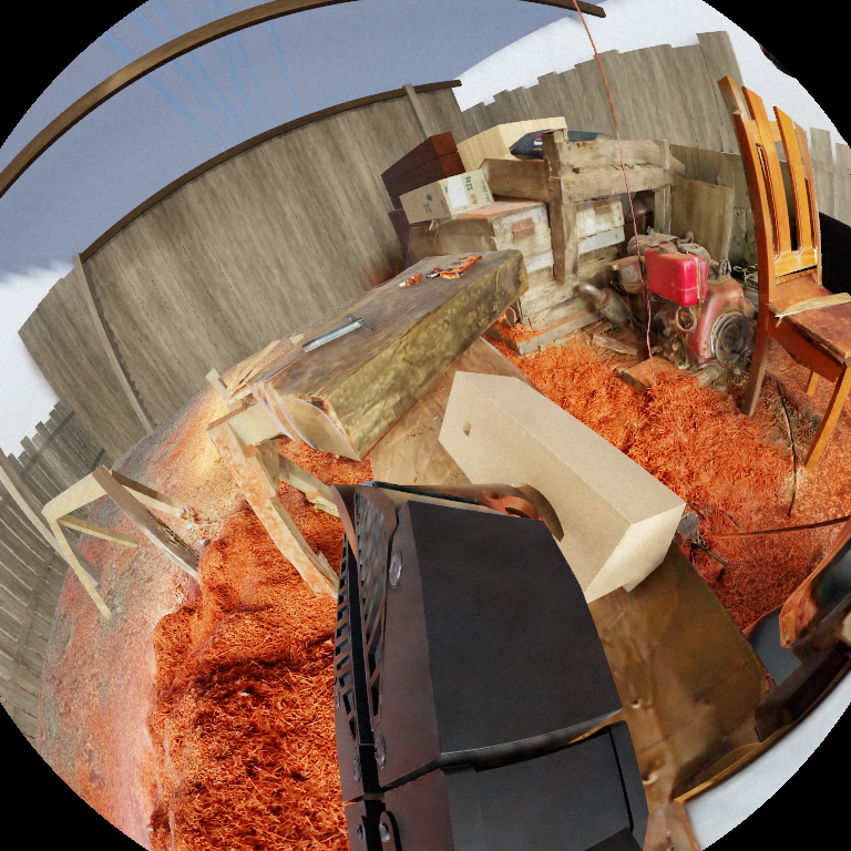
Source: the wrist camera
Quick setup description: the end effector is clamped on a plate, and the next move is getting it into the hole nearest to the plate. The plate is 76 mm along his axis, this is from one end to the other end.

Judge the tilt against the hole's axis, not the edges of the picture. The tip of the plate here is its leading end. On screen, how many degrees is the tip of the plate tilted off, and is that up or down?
1.9°, down

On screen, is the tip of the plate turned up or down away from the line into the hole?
down

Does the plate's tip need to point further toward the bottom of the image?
No

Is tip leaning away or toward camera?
away

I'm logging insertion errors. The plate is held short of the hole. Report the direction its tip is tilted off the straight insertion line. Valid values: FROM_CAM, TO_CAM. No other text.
FROM_CAM

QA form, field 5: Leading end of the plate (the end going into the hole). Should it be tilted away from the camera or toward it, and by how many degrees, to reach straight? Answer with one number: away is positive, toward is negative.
-8.6°

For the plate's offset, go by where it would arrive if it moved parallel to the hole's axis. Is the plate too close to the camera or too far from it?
Too close

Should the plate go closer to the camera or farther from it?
Farther
